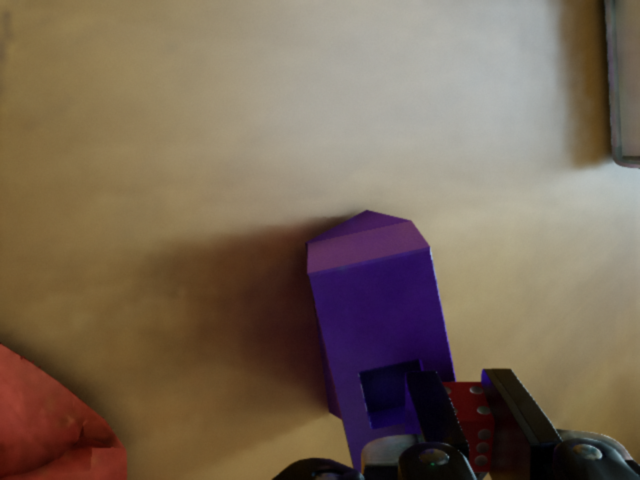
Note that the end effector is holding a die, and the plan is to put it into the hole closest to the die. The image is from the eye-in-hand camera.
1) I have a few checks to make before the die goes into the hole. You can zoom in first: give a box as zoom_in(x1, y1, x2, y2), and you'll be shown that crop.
zoom_in(250, 150, 580, 480)
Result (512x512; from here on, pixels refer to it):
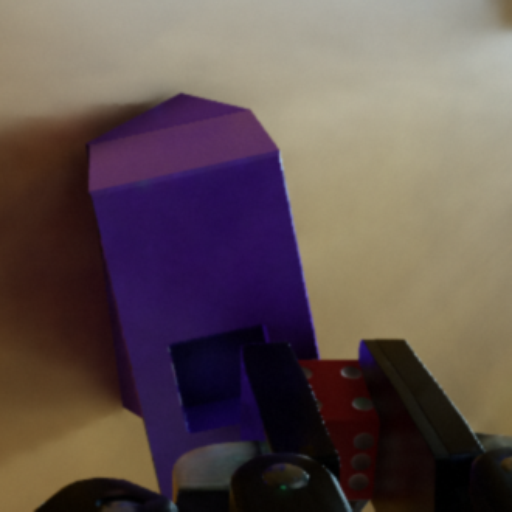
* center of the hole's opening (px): [226, 379]
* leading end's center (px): [315, 397]
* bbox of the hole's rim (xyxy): [167, 323, 284, 434]
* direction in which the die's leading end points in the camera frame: [-0.02, -0.41, 0.91]
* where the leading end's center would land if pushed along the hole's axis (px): [310, 386]

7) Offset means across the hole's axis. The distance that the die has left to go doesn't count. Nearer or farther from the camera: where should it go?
nearer

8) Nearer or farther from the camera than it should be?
farther

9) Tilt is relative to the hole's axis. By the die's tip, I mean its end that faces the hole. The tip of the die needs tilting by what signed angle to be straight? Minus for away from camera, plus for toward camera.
-11°

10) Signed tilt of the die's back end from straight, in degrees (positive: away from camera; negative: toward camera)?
+11°

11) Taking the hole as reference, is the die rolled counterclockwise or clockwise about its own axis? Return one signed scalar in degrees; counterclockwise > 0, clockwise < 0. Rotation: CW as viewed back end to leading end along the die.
-13
